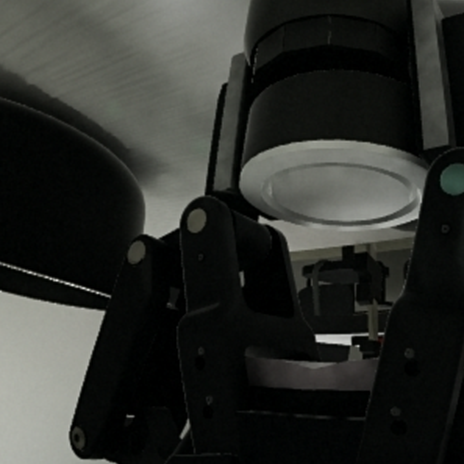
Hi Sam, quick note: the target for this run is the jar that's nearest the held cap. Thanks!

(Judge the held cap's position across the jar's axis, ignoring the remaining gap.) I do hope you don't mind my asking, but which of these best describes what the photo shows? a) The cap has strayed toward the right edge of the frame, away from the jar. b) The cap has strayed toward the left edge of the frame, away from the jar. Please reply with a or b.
a
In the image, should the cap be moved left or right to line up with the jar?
Left
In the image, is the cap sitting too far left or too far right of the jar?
Right
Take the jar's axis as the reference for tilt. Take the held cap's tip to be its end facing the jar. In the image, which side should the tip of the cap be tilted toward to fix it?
Left
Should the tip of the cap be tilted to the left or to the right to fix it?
The tip should be tilted to the left.
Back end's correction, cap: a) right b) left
a
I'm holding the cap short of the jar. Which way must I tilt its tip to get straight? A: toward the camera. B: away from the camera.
A
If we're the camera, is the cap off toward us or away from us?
away from us
